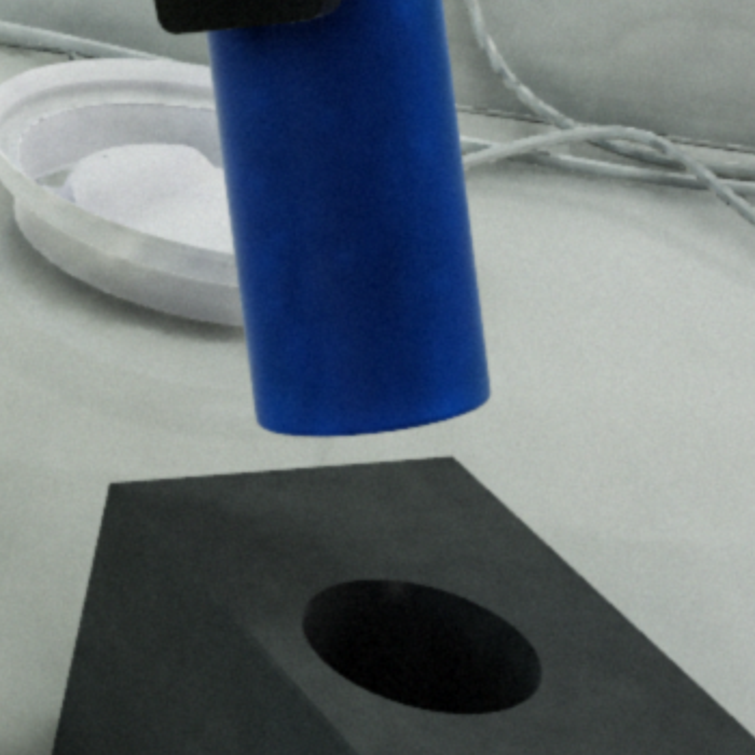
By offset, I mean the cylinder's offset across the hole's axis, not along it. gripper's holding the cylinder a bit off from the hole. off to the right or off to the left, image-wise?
to the left

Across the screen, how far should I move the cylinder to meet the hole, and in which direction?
13.1 mm to the right

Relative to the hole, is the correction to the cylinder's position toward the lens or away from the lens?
Toward the lens

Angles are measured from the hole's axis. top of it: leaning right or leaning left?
left

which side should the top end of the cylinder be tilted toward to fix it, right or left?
right

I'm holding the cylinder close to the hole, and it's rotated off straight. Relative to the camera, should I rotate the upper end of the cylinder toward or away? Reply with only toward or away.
toward

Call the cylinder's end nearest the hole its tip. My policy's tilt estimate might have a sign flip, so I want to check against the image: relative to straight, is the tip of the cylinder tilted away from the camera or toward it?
The tip is tilted toward the camera.

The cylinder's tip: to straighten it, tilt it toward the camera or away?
Away, by 13°.
